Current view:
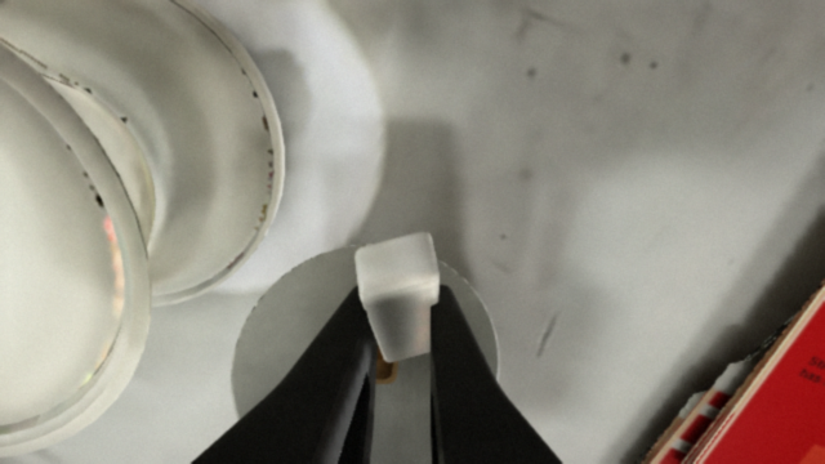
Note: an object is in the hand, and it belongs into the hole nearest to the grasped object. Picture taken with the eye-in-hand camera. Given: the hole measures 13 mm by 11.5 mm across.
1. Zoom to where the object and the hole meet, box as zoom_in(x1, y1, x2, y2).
zoom_in(270, 194, 540, 464)
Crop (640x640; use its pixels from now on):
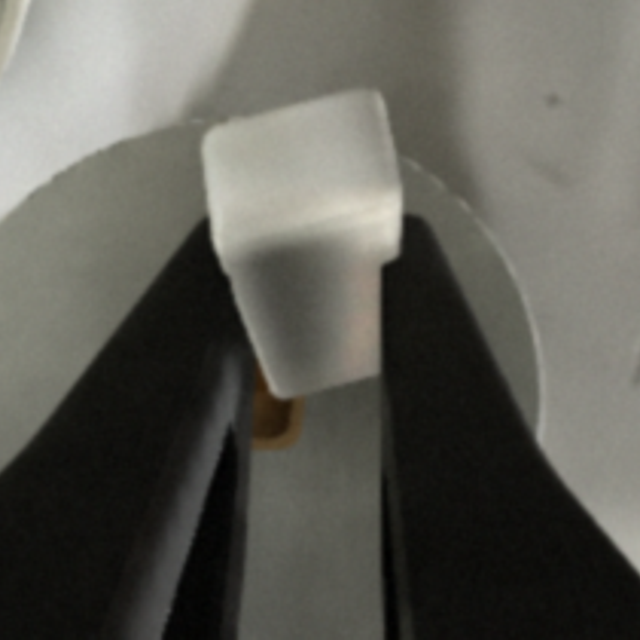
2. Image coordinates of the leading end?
(320, 340)
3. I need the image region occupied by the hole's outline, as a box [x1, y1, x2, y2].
[148, 321, 298, 441]
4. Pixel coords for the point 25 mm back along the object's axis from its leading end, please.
(294, 174)
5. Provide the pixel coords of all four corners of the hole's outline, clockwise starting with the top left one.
(163, 321), (298, 324), (290, 441), (148, 437)
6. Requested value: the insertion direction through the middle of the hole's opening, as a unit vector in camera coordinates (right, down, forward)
[0.05, 0.57, 0.82]
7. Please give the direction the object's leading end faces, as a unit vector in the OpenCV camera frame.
[0.06, 0.57, 0.82]
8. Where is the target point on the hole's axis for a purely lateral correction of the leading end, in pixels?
(195, 279)
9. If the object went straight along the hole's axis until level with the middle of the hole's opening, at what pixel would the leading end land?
(334, 435)
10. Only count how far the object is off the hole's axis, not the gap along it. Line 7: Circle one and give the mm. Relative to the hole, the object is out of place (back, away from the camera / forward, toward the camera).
Forward, toward the camera, 7.8 mm
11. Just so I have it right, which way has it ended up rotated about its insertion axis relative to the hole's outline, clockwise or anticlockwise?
Anticlockwise
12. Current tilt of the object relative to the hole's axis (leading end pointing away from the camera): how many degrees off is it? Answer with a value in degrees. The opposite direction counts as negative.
0
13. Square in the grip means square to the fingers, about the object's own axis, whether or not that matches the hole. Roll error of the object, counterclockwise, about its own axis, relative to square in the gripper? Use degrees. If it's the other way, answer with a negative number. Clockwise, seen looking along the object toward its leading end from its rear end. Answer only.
11
